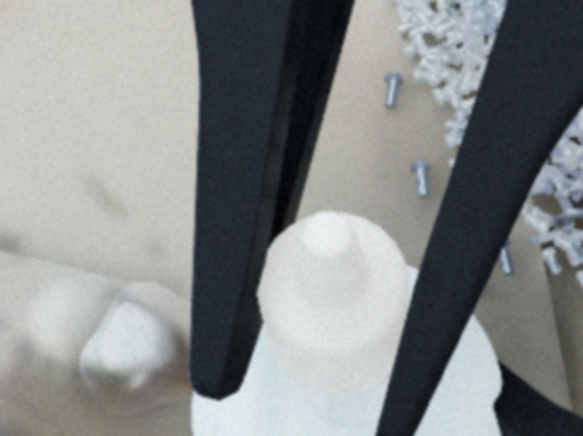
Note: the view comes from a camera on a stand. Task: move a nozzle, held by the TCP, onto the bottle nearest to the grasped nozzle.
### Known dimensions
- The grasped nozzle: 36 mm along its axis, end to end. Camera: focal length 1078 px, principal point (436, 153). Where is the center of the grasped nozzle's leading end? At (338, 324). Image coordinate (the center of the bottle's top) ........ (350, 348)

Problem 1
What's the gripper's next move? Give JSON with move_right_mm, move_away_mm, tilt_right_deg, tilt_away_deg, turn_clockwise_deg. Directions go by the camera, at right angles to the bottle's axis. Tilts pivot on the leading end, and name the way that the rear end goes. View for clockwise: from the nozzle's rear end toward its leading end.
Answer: {"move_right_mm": 1.4, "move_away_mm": -2.0, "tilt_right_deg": 0, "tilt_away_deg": 6, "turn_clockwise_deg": 0}
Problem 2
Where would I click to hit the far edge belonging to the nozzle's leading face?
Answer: (337, 256)
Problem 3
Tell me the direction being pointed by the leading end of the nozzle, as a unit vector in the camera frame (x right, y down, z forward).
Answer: [-0.08, 0.36, 0.93]
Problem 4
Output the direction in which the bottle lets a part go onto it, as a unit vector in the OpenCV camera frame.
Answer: [-0.07, 0.45, 0.89]
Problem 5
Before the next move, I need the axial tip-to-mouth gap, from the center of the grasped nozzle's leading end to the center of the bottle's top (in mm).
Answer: 4 mm
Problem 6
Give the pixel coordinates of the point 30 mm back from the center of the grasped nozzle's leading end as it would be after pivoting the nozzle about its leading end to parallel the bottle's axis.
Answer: (334, 229)
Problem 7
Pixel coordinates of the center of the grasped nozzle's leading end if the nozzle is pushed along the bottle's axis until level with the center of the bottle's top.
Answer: (338, 333)
